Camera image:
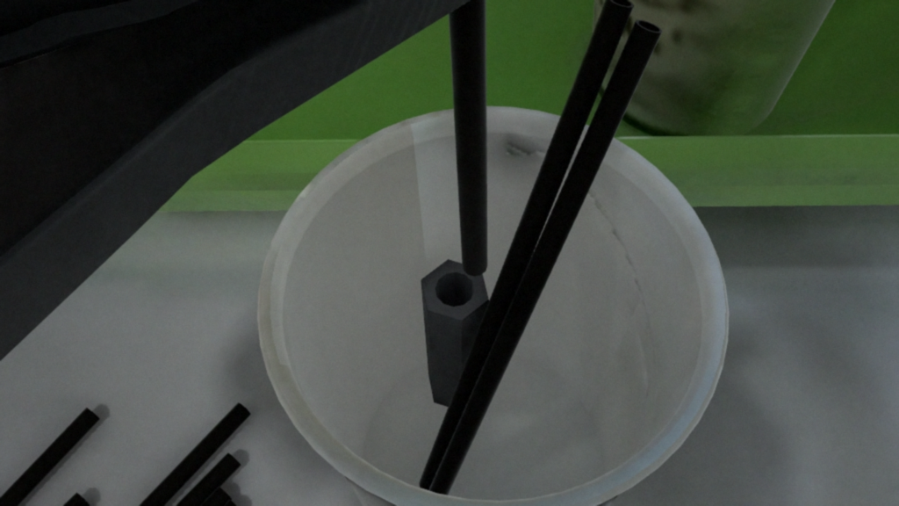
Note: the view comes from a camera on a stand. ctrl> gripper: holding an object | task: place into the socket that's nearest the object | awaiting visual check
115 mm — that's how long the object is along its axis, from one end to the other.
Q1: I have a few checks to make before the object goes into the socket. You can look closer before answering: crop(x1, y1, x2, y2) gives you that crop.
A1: crop(350, 100, 640, 390)
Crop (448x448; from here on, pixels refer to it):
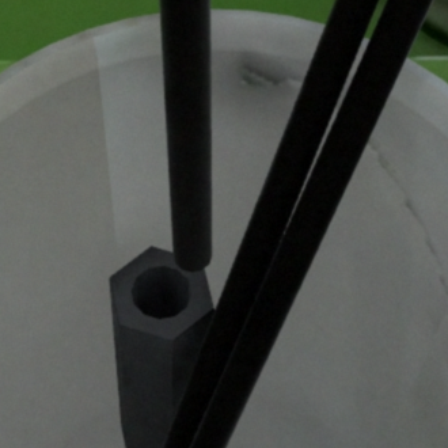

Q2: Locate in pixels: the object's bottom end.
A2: (192, 255)

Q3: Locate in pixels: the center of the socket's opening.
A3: (161, 292)

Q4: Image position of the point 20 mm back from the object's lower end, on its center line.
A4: (189, 153)

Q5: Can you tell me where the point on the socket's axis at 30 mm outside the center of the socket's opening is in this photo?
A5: (159, 156)

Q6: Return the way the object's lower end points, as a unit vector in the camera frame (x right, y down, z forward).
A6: [0.04, 0.51, 0.86]

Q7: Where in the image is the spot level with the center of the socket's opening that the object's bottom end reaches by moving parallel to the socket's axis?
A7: (190, 341)

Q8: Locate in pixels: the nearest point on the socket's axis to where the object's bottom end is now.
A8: (160, 201)

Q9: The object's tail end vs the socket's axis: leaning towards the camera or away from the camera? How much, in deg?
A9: 0.7 deg towards

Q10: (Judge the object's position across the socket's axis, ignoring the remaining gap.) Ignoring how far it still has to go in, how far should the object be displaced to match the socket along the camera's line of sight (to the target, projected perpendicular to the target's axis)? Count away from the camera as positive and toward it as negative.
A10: +6.9 mm

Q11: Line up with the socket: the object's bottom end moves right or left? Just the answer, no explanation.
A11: Left

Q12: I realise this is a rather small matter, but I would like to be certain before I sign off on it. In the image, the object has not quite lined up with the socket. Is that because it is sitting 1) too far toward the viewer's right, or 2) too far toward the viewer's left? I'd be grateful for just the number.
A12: 1

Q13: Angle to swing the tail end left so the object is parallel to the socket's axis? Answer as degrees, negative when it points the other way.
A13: -1.5

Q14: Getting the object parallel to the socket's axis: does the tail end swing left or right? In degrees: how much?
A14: 1.5 deg right
